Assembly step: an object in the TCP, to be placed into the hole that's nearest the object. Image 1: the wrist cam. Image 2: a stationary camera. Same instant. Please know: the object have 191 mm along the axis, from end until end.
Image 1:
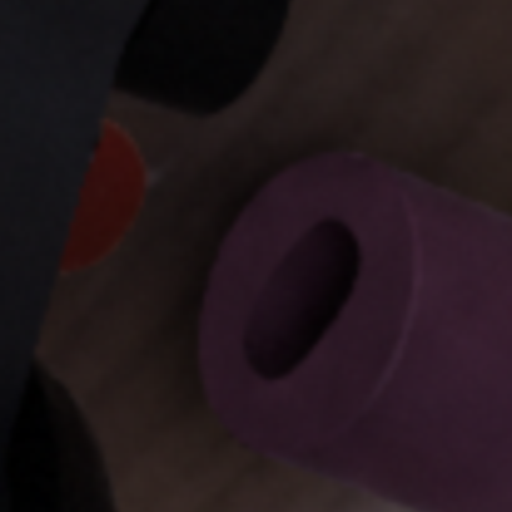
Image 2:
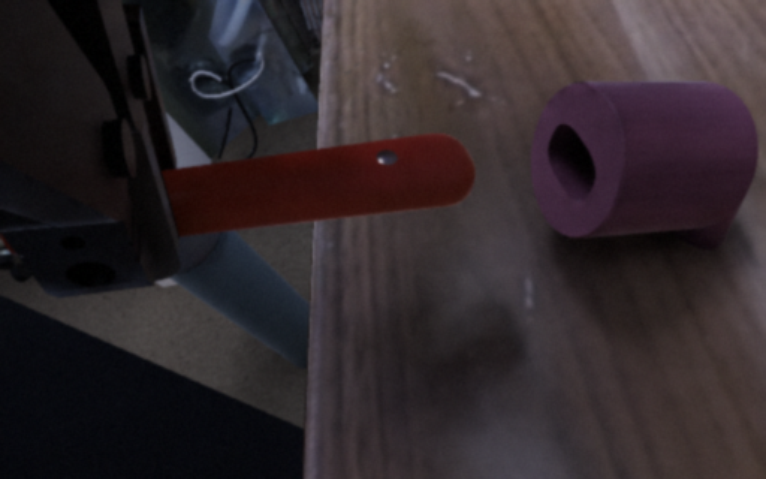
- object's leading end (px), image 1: (126, 214)
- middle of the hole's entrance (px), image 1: (300, 299)
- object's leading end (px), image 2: (469, 165)
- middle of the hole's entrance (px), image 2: (570, 162)
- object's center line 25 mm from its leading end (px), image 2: (354, 178)
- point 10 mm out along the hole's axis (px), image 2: (528, 163)
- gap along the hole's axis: 23 mm
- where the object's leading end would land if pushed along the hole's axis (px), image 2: (565, 161)
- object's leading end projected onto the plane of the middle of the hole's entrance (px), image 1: (304, 284)
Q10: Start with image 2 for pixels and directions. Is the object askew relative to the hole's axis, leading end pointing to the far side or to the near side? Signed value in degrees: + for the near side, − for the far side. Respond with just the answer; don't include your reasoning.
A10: 0
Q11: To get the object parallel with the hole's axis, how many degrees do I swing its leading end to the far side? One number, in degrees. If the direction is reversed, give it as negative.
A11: 0
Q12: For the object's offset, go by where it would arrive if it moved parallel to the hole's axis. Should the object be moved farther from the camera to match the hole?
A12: No
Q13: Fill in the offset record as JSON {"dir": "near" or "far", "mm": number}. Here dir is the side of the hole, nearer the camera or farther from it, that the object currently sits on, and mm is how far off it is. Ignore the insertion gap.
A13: {"dir": "far", "mm": 2}
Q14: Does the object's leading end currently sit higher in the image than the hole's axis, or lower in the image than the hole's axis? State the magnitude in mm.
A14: 0 mm
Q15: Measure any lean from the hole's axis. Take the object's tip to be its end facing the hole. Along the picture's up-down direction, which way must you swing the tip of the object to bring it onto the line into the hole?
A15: Downward
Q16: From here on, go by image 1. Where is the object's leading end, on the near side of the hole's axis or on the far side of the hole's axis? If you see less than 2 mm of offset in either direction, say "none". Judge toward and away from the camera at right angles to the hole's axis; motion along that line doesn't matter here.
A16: none
